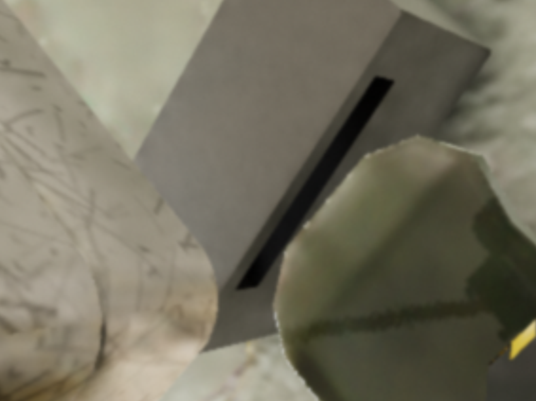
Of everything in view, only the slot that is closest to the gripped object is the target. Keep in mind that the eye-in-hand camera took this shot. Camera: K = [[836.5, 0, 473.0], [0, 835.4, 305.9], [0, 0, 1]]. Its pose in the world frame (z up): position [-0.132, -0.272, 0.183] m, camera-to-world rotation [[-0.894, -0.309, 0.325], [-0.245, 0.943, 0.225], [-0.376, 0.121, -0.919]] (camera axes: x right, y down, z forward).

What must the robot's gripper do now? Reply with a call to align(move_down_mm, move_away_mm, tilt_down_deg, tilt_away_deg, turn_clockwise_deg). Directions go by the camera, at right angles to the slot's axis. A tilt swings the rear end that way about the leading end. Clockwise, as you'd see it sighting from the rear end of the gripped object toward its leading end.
align(-0.2, 5.3, -5, 0, 1)
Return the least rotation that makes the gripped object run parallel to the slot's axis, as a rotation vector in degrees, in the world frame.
[-1, -2, 5]
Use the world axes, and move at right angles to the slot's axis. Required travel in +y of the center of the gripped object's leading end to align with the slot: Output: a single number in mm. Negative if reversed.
1.6
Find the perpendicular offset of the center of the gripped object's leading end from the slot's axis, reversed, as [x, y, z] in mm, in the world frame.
[0.7, 1.6, -5.0]
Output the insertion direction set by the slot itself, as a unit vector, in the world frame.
[0.92, -0.40, 0.00]
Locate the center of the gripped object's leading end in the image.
[327, 204]
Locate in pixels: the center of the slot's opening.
[312, 189]
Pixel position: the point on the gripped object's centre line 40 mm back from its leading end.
[460, 357]
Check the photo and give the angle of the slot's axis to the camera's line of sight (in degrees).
65°
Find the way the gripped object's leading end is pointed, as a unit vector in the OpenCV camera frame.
[-0.65, -0.73, 0.20]
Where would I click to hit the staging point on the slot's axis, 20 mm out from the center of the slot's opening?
[380, 253]
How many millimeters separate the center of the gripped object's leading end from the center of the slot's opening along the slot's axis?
7.1 mm
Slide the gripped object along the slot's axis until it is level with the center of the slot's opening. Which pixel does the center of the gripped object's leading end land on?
[302, 181]
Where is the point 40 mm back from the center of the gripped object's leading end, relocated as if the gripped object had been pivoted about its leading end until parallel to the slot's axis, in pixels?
[475, 343]
